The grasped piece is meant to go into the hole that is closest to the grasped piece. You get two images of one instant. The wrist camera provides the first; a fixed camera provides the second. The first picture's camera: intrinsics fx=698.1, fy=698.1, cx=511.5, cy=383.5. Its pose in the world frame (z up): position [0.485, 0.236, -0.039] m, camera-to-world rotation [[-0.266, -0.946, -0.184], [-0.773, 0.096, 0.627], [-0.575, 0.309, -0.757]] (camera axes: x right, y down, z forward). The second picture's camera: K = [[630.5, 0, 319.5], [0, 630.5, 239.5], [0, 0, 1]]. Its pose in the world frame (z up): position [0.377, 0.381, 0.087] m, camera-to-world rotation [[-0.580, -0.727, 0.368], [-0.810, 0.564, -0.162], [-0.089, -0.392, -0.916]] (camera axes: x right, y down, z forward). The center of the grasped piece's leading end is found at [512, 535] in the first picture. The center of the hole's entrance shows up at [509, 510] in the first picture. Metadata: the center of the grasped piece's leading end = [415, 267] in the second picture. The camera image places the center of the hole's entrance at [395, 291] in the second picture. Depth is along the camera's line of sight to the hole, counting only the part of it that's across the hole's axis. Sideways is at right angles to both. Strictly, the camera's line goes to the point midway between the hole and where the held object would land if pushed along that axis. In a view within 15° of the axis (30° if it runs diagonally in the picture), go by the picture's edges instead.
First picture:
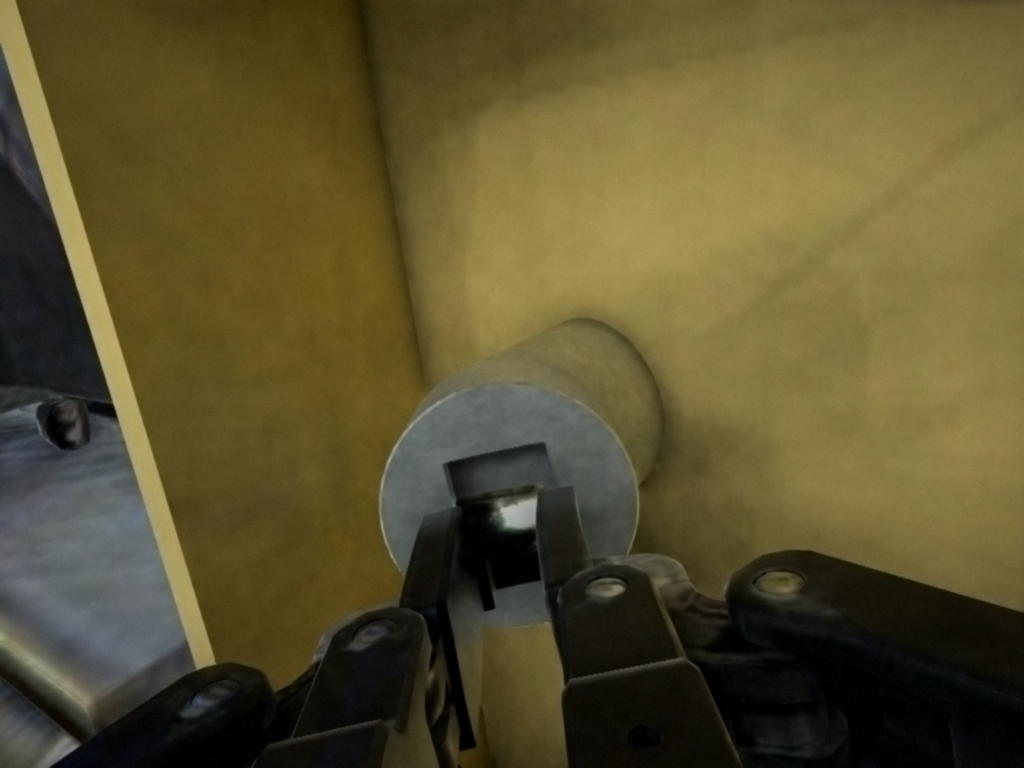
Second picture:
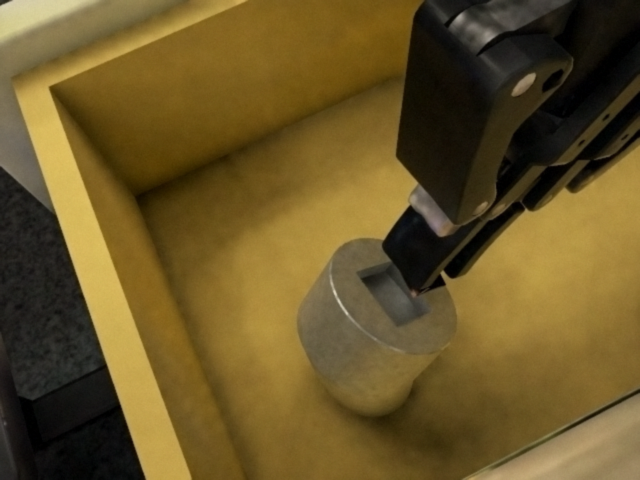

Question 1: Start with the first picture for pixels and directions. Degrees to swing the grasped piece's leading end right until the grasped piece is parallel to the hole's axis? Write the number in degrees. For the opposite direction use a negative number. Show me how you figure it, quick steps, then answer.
Leading end at [512, 535]
10 mm back along its center line: [513, 568]
If it were straight, that would be at [512, 558]
The difference has a component of 0.8 px right
At about 5.69 px/mm, that's 0.8 / 5.69 = 0.1 mm
Its tail end leans asin(0.1 / 10) = 1° that way, so its leading end points left
So: 1
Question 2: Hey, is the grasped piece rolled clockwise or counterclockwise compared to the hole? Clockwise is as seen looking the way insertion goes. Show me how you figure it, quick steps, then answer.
Across its leading end, its midline runs from [467, 543] to [557, 528]
Matched to the hole, that would run from [467, 544] to [557, 526]
So it's rolled about 2° clockwise
So: clockwise
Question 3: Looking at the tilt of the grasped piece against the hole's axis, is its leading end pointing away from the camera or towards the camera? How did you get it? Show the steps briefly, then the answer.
If it were straight, the grasped piece would be seen about 23° from end-on
It's seen about 34° from end-on
Its tail end leans 34 - 23 = 11° away from the camera, so its leading end points towards the camera
So: towards
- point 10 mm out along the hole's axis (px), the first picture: [509, 528]
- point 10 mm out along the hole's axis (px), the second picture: [409, 275]
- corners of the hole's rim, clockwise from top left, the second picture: [355, 271], [394, 259], [435, 311], [396, 327]
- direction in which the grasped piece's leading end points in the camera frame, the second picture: [-0.49, 0.50, 0.72]
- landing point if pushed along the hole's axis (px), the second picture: [396, 291]
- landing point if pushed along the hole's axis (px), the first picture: [512, 508]
